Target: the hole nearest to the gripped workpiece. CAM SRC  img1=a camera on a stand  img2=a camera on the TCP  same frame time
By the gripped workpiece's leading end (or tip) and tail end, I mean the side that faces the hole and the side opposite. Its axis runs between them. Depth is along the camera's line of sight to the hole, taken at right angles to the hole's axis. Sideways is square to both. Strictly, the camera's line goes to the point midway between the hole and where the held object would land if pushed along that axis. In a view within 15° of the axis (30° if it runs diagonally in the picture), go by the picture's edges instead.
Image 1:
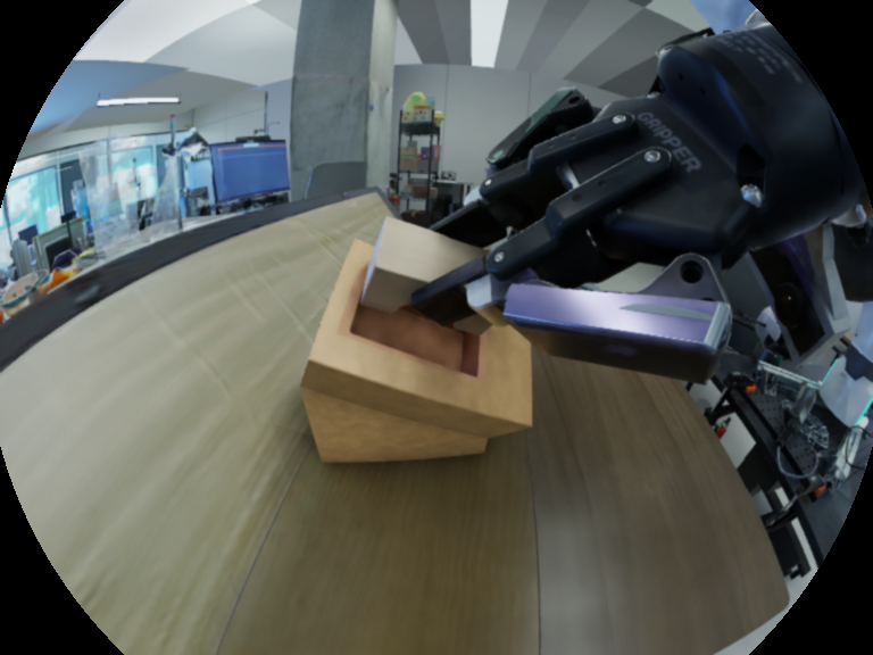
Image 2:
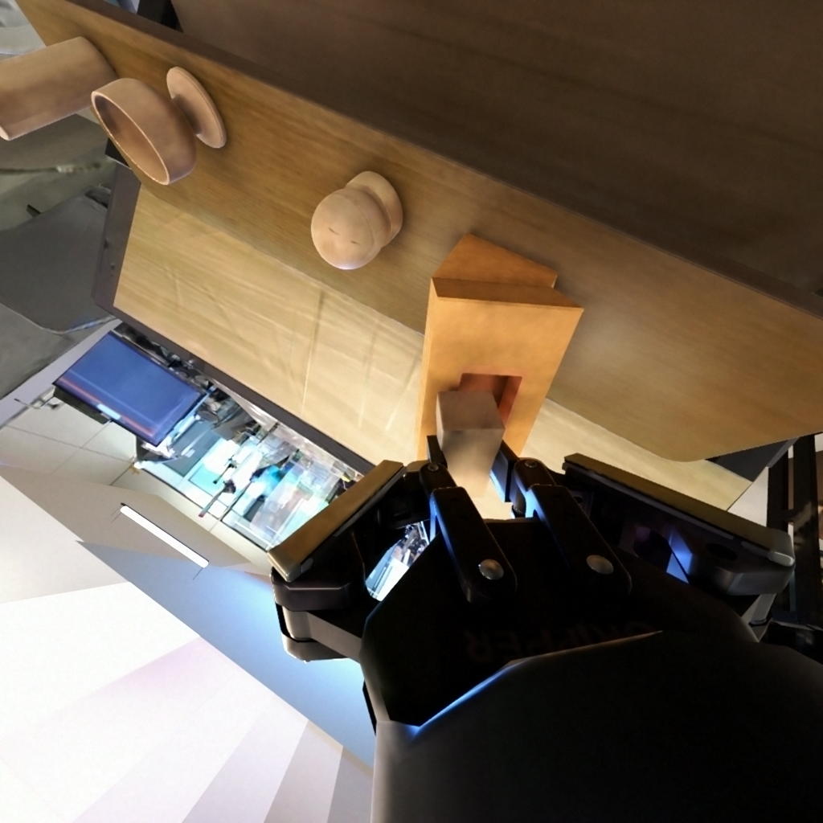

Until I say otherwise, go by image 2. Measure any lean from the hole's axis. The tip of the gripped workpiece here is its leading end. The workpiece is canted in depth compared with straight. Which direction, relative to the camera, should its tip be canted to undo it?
Away from the camera

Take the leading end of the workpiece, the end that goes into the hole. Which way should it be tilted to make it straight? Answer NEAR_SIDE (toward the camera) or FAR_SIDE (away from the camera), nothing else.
FAR_SIDE

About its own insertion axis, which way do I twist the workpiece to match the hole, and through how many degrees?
Clockwise, through 5 degrees.

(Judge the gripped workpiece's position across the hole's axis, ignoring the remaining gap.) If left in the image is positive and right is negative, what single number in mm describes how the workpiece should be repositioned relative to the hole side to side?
-13.6 mm

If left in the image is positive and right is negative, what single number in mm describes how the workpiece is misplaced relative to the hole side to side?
+13.6 mm
